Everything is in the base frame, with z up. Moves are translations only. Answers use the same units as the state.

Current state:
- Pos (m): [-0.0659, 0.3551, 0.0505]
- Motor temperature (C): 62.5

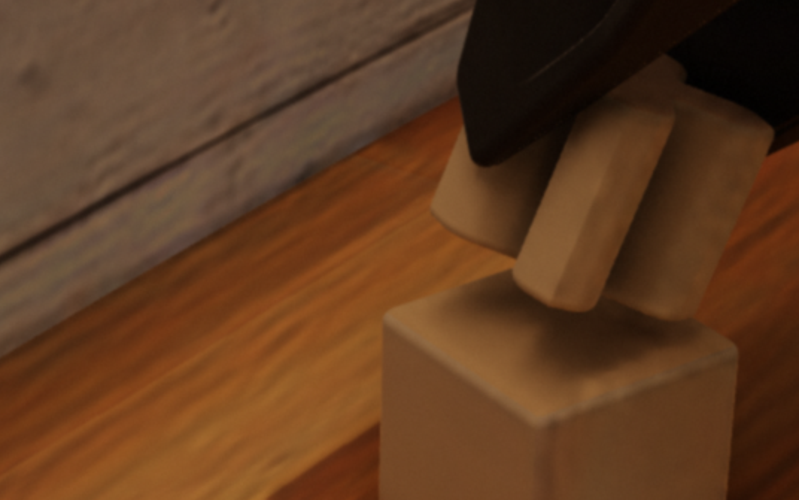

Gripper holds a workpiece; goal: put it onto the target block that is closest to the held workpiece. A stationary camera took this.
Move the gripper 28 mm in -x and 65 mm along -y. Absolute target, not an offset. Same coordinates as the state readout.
[-0.0939, 0.2901, 0.0505]
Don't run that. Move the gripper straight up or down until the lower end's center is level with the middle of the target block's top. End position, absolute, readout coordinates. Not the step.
[-0.0659, 0.3551, 0.0432]
